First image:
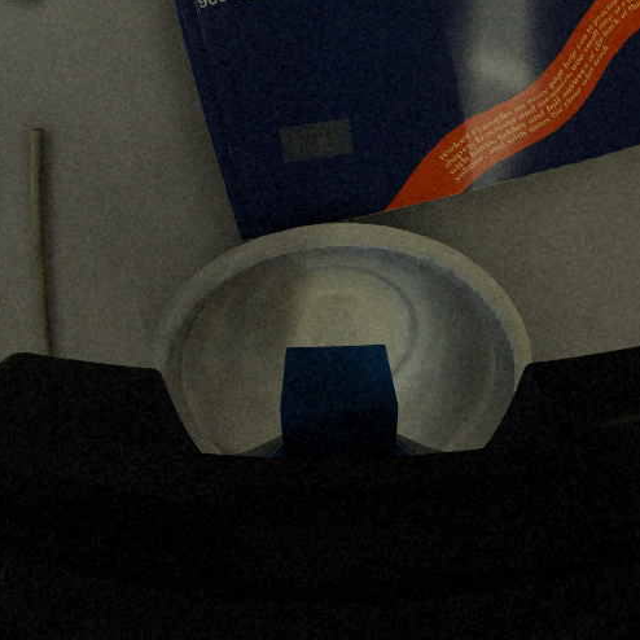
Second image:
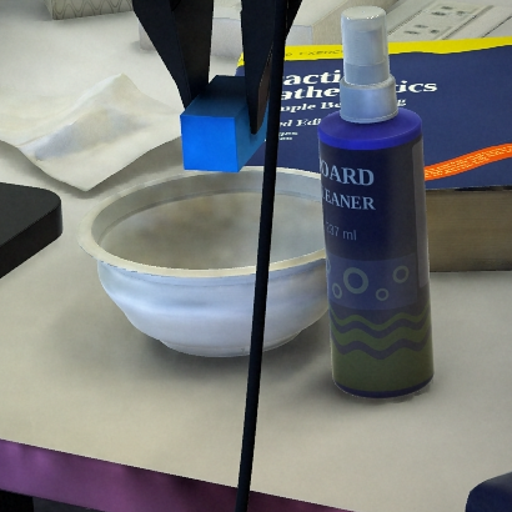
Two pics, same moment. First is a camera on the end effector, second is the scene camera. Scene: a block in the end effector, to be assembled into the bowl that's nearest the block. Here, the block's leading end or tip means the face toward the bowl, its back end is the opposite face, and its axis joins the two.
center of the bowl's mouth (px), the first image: (340, 405)
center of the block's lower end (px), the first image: (337, 419)
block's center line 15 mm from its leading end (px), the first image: (338, 451)
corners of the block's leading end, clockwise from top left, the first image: (285, 346), (385, 343), (379, 477), (296, 480)
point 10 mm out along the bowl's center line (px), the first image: (341, 421)
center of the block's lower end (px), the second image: (229, 150)
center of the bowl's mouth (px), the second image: (225, 219)
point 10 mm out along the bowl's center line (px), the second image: (224, 201)
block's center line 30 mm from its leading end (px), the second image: (225, 95)
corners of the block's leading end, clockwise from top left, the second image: (219, 128), (273, 131), (238, 173), (183, 170)
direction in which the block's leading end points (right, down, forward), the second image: [0.08, 0.92, 0.38]
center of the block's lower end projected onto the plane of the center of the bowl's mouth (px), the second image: (232, 206)
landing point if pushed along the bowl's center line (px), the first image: (334, 367)

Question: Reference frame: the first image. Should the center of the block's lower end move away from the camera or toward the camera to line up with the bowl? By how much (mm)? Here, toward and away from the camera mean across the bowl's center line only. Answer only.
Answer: away, 18.8 mm

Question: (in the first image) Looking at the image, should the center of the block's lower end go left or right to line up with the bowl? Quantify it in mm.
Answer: right, 1.6 mm

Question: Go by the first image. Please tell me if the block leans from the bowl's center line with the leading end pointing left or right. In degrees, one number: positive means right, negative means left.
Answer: -0.1

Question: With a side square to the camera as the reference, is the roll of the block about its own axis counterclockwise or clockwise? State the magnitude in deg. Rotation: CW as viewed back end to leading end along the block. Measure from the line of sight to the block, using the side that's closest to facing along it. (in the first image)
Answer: clockwise, 1.3°

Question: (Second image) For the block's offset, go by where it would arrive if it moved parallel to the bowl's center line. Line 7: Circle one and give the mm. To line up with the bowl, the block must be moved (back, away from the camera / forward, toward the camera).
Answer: Forward, toward the camera, 18.4 mm

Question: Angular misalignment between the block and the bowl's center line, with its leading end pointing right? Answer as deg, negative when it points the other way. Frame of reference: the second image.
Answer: 0.2

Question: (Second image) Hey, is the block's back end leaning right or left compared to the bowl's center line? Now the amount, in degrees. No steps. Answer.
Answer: left, 0.2°
